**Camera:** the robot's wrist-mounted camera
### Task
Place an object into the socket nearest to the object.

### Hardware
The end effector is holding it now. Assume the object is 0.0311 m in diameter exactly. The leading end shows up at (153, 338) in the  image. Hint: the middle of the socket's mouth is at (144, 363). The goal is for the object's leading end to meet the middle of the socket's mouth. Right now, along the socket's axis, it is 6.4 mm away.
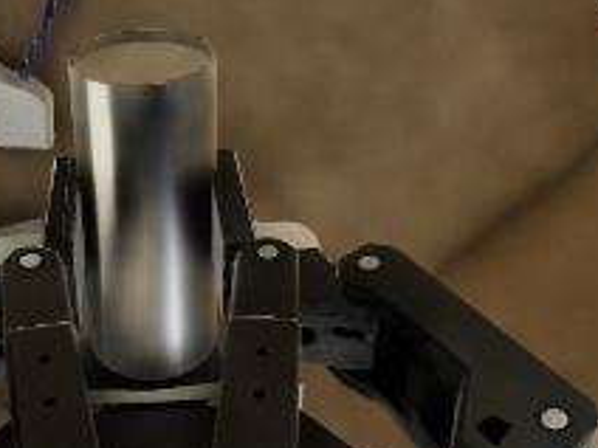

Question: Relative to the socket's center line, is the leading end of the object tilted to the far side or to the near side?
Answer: far side
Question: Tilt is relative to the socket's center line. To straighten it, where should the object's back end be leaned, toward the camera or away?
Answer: It should be leaned away from the camera.
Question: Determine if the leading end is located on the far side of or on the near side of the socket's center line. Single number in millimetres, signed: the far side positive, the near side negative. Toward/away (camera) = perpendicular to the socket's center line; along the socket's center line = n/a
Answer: 1.8
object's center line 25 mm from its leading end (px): (150, 259)
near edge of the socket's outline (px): (145, 405)
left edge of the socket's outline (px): (76, 365)
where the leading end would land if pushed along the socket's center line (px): (154, 358)
